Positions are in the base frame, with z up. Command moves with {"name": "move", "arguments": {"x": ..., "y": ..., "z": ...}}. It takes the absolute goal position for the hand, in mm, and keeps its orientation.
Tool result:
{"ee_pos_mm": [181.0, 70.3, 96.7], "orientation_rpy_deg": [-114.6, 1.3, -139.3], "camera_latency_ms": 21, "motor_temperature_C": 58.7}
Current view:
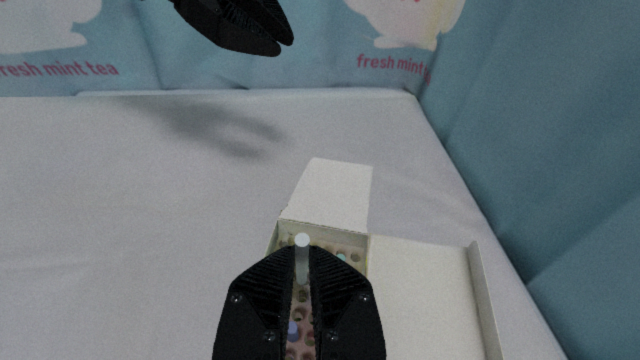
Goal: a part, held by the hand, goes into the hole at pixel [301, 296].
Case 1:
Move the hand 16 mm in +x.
{"name": "move", "arguments": {"x": 197.0, "y": 70.3, "z": 96.7}}
